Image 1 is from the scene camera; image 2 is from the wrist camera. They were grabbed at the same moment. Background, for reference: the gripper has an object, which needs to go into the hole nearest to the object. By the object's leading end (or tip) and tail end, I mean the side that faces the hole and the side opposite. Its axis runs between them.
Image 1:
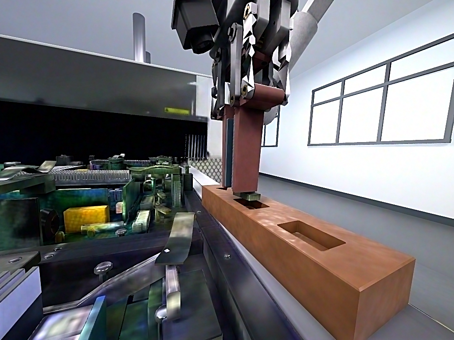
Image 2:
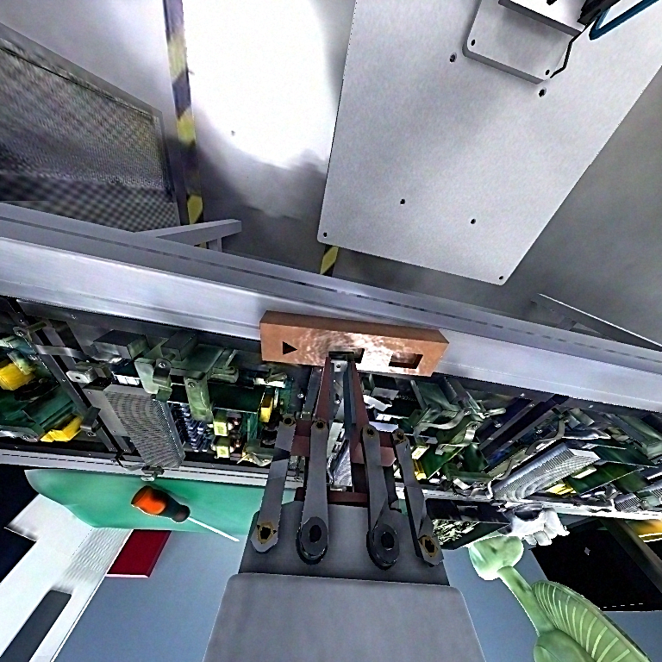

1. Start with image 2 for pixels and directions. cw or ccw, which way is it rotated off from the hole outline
ccw
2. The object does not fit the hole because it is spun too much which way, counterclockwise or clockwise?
counterclockwise
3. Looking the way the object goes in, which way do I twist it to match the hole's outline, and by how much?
Clockwise, 7°
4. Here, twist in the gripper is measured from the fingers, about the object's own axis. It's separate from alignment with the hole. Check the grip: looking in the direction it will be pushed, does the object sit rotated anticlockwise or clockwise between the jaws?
It sits rotated anticlockwise between the jaws.
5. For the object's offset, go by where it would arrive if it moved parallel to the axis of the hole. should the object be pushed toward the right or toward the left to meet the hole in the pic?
toward the right
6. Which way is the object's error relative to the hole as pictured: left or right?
Left
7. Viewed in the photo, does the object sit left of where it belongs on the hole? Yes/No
Yes
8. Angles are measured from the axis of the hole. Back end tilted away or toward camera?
toward
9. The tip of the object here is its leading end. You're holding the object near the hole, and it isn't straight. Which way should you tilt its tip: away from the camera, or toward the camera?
toward
